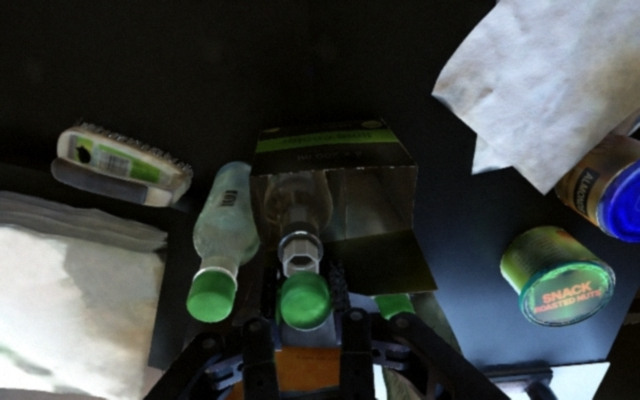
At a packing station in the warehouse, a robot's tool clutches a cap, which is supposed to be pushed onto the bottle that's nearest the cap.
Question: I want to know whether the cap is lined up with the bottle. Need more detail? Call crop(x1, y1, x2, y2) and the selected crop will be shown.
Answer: crop(250, 230, 370, 350)
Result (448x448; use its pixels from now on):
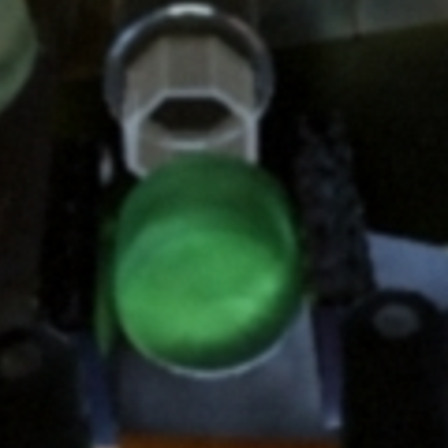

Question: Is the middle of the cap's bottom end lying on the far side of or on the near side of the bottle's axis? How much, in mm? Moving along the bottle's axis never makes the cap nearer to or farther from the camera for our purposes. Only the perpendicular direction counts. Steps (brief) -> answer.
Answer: Leading end at (207, 230), bottle at (191, 143)
Gap along the axis ≈ 8.6 mm
Pushed straight on, it lands at (204, 191)
Its miss has a component of 48.9 px to the far side
Scale that way ≈ 5.34 px/mm
Offset = 48.9 / 5.34 = 9.2 mm
Answer: far side, 9.2 mm

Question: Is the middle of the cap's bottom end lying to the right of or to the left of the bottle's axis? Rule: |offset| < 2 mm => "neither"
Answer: neither

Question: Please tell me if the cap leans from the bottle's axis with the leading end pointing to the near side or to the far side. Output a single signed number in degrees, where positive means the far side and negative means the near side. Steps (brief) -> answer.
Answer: Leading end at (207, 230)
10 mm back along its center line: (209, 271)
If it were straight, that would be at (210, 280)
The difference has a component of 8.6 px to the near side
At about 5.48 px/mm, that's 8.6 / 5.48 = 1.6 mm
Its back end leans asin(1.6 / 10) = 9° that way, so its leading end points to the far side
Answer: 9
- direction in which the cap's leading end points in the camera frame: [-0.07, -0.32, 0.94]
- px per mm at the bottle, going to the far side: 5.5
